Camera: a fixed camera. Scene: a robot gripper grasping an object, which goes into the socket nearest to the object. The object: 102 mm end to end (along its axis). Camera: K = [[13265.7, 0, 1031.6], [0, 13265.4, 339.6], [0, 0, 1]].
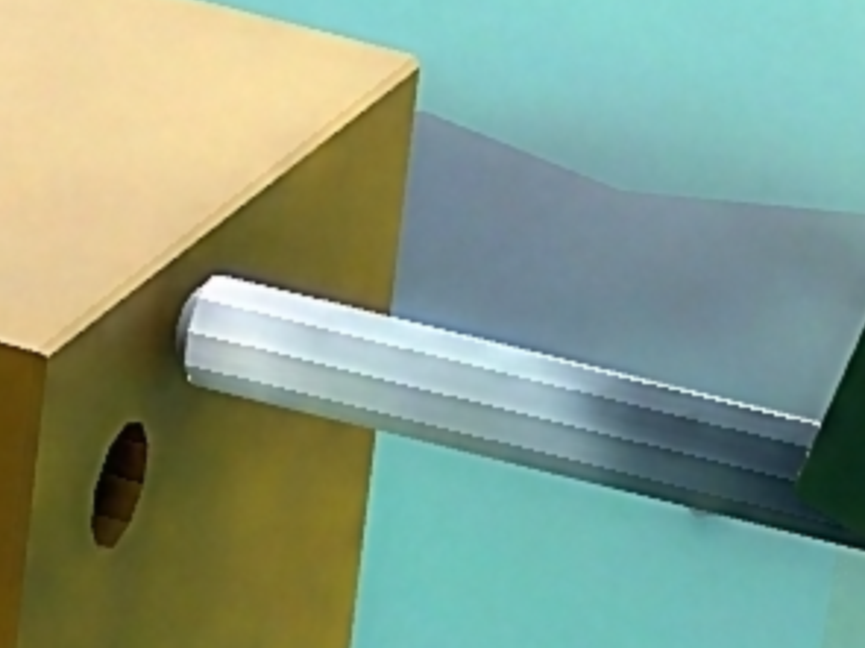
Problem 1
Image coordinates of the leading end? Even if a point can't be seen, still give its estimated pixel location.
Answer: [189, 325]
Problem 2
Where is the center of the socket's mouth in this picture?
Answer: [119, 485]
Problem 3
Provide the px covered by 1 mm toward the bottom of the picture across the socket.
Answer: 20.9
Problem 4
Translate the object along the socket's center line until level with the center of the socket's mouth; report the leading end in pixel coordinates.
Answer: [173, 321]
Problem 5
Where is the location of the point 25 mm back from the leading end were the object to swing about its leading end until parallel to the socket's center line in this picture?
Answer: [670, 452]
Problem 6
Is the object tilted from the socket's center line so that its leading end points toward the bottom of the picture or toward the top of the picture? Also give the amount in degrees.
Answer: down, 0.9°
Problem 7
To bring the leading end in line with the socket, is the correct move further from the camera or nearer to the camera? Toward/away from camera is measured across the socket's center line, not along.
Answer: nearer
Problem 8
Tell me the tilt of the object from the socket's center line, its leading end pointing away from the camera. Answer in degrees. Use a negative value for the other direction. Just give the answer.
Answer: 0.9
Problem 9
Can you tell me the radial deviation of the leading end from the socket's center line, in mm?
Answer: 8.4 mm
